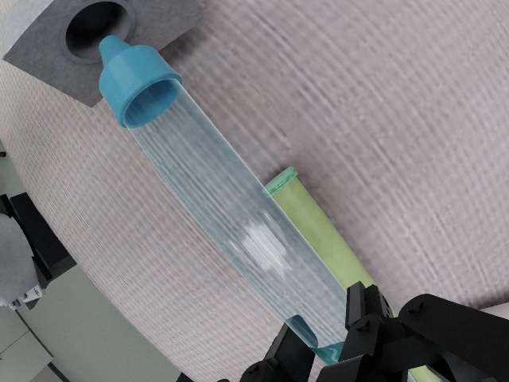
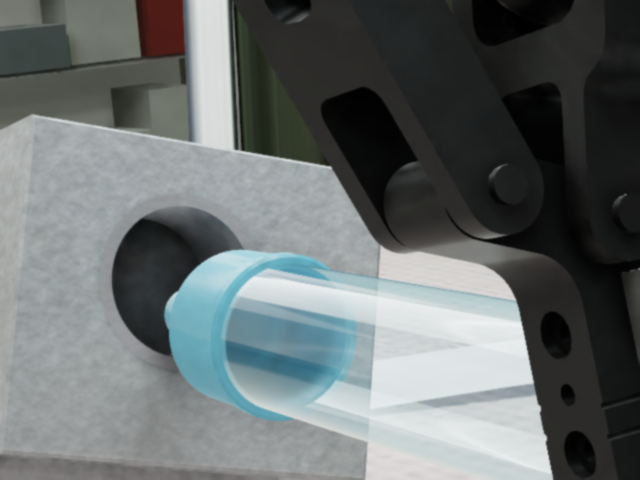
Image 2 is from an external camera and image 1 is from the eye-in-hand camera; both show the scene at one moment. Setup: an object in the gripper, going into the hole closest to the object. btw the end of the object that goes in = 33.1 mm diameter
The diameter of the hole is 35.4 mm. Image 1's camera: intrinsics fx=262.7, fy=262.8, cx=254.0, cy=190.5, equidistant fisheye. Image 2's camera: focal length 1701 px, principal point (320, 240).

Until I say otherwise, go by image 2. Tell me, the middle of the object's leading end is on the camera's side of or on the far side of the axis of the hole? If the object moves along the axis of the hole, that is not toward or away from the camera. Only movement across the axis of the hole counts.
camera's side
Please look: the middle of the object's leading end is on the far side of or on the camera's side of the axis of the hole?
camera's side
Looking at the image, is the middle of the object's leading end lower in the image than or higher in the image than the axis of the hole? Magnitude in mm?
lower, 7.3 mm
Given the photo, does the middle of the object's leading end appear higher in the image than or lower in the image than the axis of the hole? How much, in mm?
lower, 7.3 mm
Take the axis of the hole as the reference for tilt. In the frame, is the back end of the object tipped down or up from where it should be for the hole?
down
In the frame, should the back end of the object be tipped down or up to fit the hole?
up
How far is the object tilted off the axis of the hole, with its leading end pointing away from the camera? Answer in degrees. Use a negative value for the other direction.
-1
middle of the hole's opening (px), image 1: (98, 31)
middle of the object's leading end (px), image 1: (107, 42)
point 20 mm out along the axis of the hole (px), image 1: (108, 52)
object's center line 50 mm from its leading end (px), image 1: (154, 106)
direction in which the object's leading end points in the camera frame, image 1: [-0.63, -0.78, -0.03]
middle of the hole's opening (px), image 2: (183, 281)
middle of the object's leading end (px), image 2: (185, 313)
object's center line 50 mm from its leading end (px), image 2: (292, 339)
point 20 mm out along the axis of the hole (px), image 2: (219, 274)
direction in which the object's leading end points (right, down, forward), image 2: [-0.51, -0.07, 0.86]
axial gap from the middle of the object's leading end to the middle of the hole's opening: 3.5 mm
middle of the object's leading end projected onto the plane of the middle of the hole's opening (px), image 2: (179, 314)
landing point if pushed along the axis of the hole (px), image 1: (106, 39)
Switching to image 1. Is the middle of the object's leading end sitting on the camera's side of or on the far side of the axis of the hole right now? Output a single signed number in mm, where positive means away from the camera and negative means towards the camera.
+7.5
